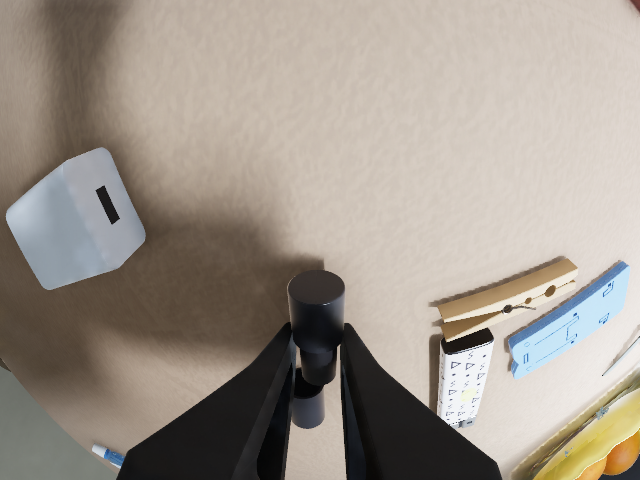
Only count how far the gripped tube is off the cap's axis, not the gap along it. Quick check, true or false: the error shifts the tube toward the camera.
True
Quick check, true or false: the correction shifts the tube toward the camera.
False
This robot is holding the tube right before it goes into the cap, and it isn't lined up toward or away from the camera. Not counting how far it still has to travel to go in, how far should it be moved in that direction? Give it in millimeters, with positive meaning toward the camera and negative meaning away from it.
-4 mm
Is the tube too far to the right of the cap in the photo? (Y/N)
Y
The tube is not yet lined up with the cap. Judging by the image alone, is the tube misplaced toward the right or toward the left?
Toward the right
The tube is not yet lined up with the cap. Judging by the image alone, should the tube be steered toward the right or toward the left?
Toward the left
